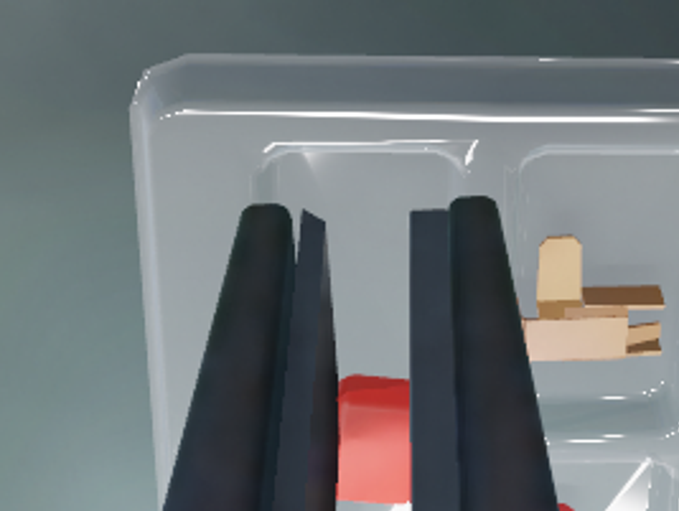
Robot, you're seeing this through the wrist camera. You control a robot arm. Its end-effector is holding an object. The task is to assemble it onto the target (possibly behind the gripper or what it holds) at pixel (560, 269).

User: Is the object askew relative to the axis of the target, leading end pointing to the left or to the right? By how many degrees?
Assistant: Right, 2°
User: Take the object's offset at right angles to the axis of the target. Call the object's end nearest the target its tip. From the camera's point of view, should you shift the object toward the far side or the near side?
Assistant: The far side
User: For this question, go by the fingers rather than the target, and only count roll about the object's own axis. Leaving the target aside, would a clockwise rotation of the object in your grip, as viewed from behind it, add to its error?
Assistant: Yes
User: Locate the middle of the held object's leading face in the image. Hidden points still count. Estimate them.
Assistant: (377, 421)
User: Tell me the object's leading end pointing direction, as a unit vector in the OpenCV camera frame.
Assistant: [-0.04, -0.53, 0.85]
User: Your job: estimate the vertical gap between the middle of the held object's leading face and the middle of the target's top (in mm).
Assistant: 27.2 mm
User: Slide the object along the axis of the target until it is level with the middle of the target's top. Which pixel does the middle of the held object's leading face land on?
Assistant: (374, 247)
